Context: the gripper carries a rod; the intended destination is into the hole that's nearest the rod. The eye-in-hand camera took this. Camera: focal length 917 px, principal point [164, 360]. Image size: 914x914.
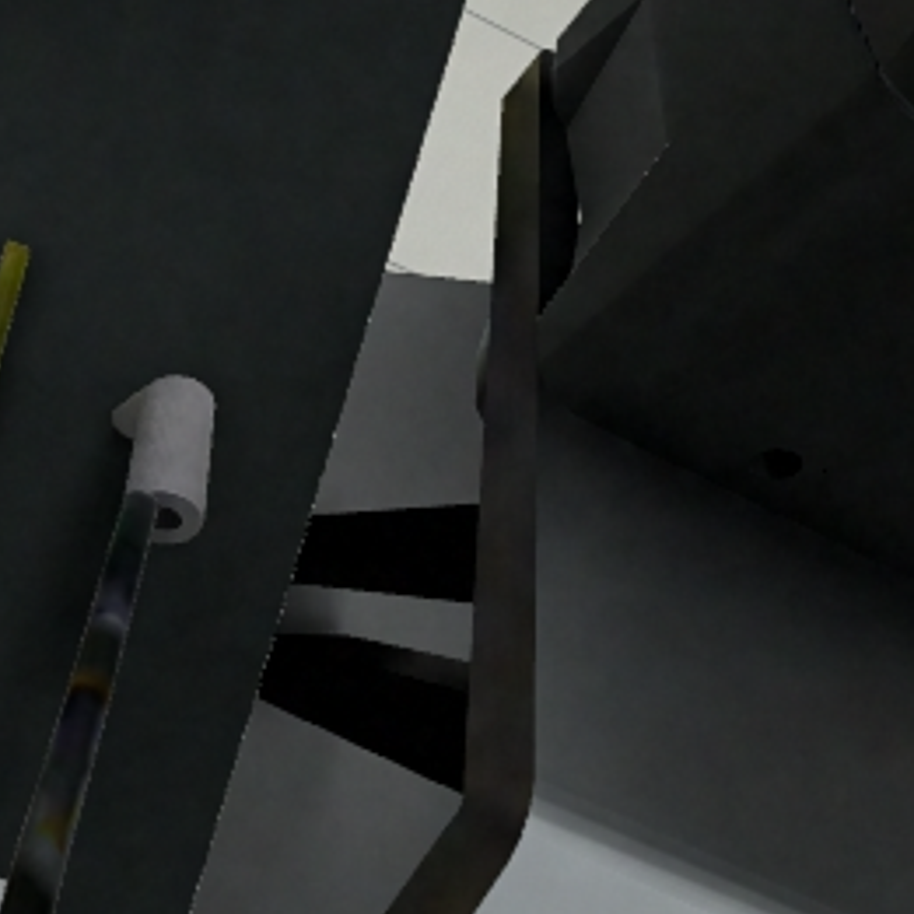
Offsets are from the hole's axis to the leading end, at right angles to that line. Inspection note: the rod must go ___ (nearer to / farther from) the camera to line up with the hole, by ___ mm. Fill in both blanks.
Farther from, 7.7 mm

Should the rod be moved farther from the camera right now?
Yes

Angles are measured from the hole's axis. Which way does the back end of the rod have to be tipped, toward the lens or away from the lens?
Away from the lens

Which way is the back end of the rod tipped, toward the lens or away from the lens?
Toward the lens

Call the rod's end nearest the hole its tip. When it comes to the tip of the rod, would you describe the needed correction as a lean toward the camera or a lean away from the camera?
Toward

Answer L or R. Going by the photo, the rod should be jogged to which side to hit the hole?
R

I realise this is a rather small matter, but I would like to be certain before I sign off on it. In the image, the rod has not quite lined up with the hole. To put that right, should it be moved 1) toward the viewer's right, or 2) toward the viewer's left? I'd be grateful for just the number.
1

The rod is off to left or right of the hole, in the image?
Left

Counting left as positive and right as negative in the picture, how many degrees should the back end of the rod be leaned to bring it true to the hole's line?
-4°

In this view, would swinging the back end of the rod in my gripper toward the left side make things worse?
Yes
